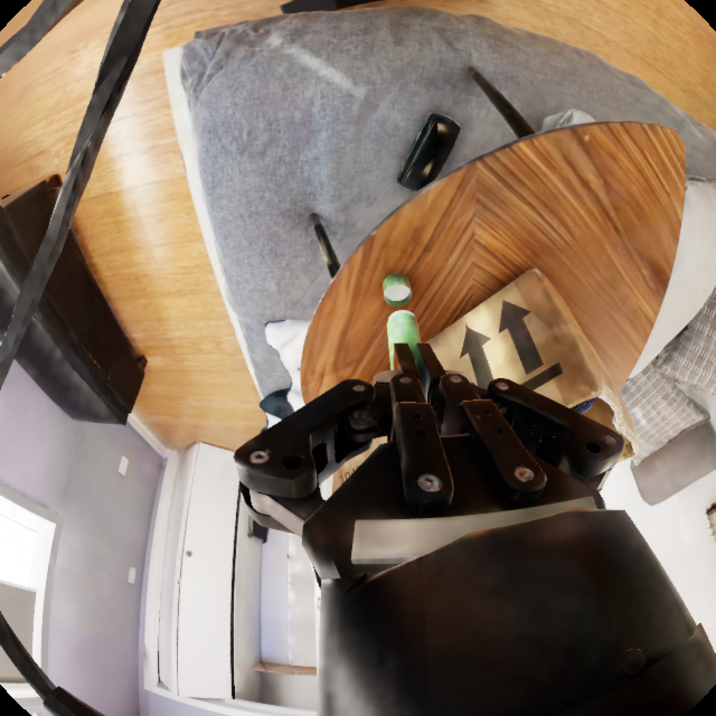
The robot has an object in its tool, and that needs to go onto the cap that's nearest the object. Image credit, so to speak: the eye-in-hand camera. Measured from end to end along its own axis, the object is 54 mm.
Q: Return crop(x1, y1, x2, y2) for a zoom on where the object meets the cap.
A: crop(340, 250, 460, 370)
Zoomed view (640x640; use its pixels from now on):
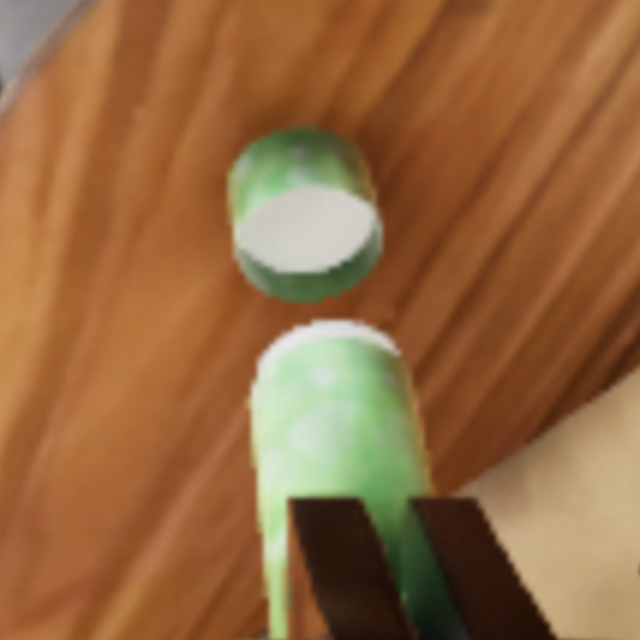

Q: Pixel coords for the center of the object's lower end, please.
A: (327, 368)

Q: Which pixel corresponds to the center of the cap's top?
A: (306, 222)

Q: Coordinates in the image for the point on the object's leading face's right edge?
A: (399, 356)

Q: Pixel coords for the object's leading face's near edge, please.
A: (318, 315)

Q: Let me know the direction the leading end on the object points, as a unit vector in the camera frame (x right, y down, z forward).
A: [-0.02, -0.77, 0.64]

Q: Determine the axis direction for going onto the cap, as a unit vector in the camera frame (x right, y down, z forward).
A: [-0.03, -0.76, 0.65]

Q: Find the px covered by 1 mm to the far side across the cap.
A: 6.2

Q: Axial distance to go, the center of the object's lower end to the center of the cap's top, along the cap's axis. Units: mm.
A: 28.9 mm

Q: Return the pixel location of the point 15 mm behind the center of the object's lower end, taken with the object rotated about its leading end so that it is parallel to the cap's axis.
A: (344, 463)

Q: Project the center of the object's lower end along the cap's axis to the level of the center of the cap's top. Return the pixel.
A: (299, 211)

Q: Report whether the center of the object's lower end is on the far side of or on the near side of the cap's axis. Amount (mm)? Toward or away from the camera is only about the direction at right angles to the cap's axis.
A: near side, 1.9 mm

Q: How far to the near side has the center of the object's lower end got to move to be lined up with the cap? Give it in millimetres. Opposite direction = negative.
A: -1.9
